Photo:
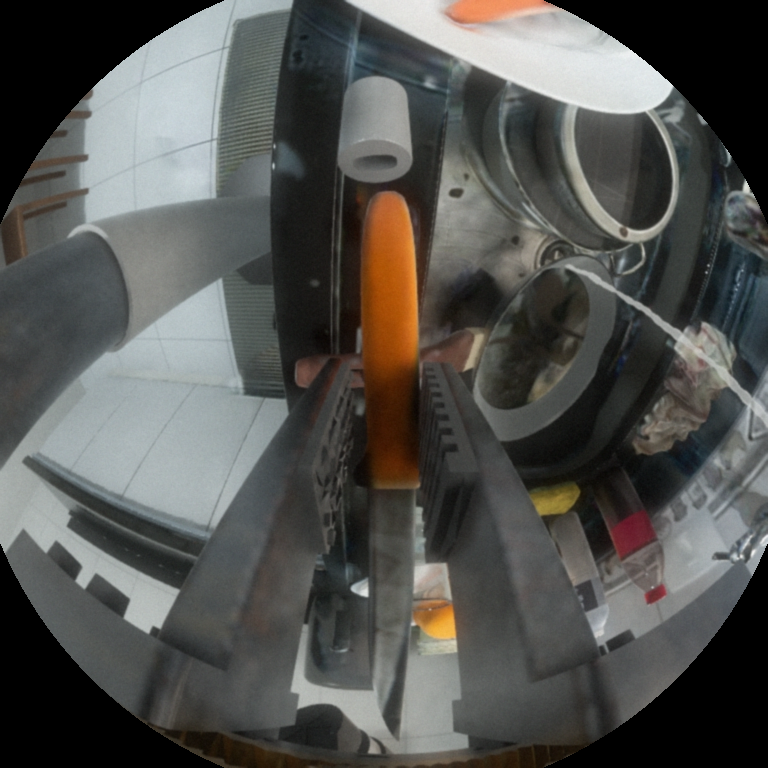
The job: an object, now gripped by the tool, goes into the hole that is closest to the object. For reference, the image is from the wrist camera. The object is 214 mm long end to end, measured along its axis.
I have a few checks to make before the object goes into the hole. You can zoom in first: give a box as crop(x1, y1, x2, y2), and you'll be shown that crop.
crop(250, 110, 520, 380)
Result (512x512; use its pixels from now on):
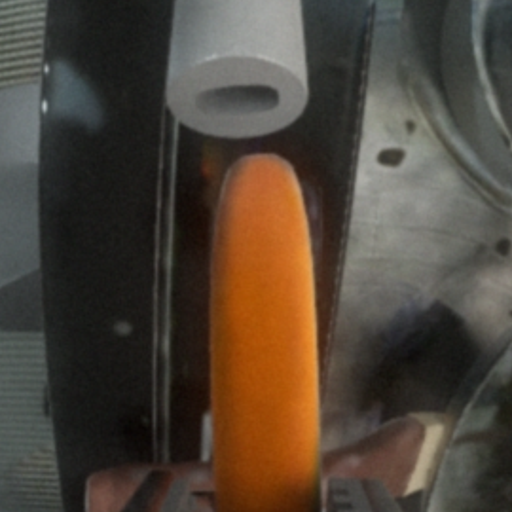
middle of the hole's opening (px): (237, 100)
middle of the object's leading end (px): (260, 163)
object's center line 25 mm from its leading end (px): (263, 252)
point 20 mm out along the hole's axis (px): (236, 172)
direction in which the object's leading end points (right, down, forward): [-0.01, -0.98, 0.21]
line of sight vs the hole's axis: 50°
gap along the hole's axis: 17.5 mm
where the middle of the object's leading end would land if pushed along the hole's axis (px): (259, 100)
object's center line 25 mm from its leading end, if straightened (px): (262, 272)

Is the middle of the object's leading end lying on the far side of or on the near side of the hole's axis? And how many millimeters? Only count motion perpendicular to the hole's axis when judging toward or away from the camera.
far side, 0.2 mm

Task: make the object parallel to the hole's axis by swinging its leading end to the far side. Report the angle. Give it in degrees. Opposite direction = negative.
-16

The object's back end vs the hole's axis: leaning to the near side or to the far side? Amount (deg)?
near side, 16°
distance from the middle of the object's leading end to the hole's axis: 4.7 mm
